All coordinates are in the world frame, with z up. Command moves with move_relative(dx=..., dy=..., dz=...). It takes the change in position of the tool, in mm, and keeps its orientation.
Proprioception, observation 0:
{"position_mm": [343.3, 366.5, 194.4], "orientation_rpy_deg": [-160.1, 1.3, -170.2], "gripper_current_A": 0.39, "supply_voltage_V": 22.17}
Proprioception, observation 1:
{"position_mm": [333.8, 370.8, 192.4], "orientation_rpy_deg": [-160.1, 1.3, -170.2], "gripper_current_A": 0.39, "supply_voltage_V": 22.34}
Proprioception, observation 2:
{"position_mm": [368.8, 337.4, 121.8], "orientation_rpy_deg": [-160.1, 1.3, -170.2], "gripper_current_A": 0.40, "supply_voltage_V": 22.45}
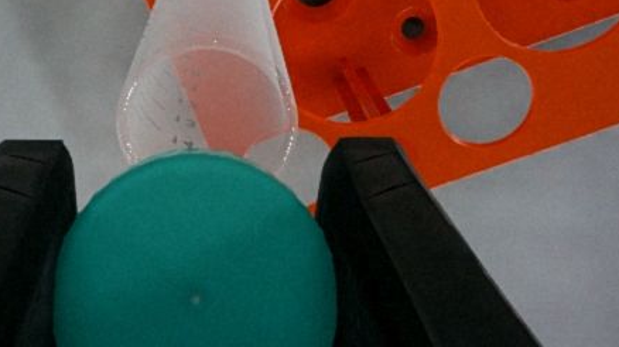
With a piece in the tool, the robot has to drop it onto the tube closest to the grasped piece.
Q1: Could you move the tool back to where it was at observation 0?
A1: move_relative(dx=-25.5, dy=29.1, dz=72.6)
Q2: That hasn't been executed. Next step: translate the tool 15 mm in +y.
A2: move_relative(dx=0.0, dy=15.0, dz=0.0)
